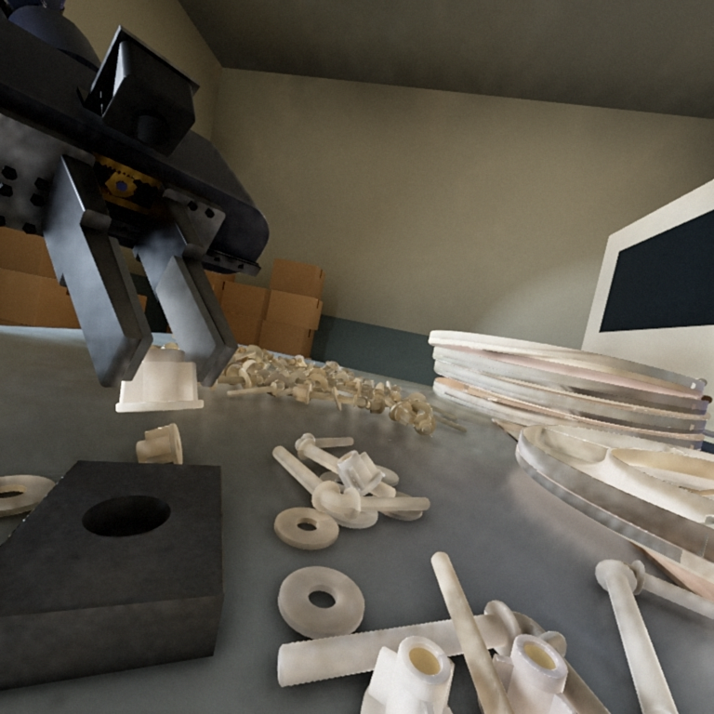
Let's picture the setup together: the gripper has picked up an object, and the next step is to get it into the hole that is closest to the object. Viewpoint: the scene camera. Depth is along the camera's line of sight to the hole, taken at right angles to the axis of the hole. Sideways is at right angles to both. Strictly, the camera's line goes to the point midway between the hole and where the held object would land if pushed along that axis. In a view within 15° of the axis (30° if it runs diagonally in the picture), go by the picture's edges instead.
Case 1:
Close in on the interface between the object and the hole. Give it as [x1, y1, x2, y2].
[30, 360, 320, 650]
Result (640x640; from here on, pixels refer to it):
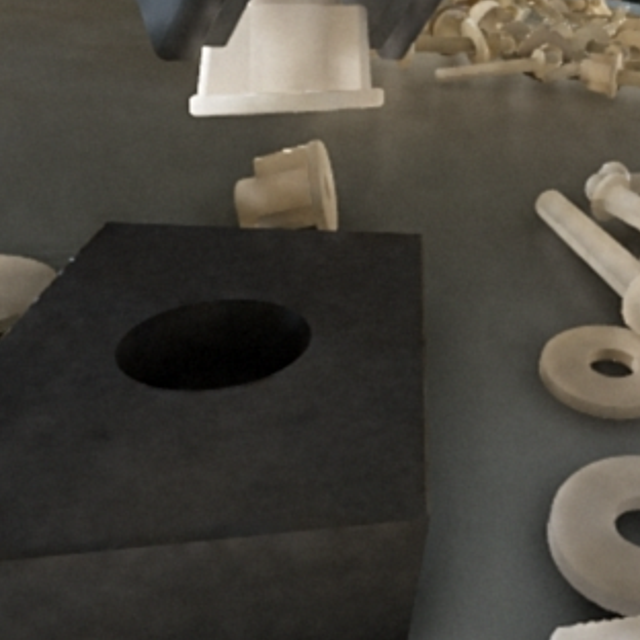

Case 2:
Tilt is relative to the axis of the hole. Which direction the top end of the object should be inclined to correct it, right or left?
It should be inclined to the right.

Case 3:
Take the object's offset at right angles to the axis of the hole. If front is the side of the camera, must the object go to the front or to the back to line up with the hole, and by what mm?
To the back, 6 mm.

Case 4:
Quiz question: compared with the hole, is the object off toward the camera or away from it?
Toward it

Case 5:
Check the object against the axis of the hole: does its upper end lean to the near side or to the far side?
Far side

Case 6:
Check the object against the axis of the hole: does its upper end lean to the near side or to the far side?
Far side

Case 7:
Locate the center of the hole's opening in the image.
[219, 340]

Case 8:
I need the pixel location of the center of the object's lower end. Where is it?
[292, 109]

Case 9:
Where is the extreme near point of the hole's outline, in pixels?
[209, 390]

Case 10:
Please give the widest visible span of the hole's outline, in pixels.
197 px

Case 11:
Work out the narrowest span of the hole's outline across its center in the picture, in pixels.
88 px

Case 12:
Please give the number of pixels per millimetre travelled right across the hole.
7.9

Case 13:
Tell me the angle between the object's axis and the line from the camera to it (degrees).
88.7°

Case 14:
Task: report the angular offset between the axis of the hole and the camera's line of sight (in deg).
60.1°

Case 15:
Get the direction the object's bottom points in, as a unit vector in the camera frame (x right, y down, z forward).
[0.04, 0.99, -0.10]

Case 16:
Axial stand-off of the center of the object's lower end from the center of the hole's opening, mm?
38 mm

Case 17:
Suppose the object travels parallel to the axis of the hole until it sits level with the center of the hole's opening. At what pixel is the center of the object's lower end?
[249, 361]

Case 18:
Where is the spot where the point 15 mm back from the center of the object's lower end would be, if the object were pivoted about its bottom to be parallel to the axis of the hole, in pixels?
[309, 6]

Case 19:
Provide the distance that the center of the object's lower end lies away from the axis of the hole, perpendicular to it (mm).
8 mm
